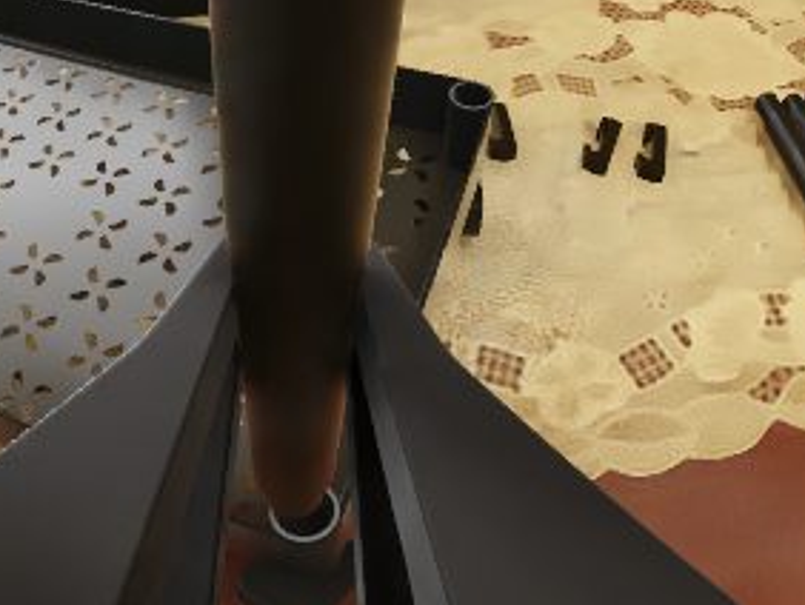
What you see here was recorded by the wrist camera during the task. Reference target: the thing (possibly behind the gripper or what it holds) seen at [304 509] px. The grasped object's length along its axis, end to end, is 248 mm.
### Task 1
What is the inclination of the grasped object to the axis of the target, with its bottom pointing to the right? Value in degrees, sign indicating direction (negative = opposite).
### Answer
-3
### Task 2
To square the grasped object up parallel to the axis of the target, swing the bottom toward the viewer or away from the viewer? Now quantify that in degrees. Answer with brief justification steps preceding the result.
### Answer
Bottom at (292, 490)
50 mm back along its center line: (294, 408)
If it were straight, that would be at (273, 383)
The difference has a component of 26.4 px toward the viewer
At about 4.93 px/mm, that's 26.4 / 4.93 = 5.4 mm
Its back end leans asin(5.4 / 50) = 6° that way, so its bottom points away from the viewer
Answer: Toward, 6 degrees
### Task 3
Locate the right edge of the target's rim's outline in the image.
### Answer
(332, 505)
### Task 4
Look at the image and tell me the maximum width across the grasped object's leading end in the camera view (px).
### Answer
61 px
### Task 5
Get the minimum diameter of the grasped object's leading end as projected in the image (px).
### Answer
55 px
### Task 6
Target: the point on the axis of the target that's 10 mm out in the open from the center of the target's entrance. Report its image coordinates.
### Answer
(301, 495)
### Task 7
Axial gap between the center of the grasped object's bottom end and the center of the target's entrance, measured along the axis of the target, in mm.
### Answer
16.7 mm
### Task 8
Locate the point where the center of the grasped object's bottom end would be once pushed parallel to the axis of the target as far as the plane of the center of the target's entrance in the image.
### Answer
(297, 515)
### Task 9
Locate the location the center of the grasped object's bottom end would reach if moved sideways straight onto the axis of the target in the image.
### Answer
(299, 484)
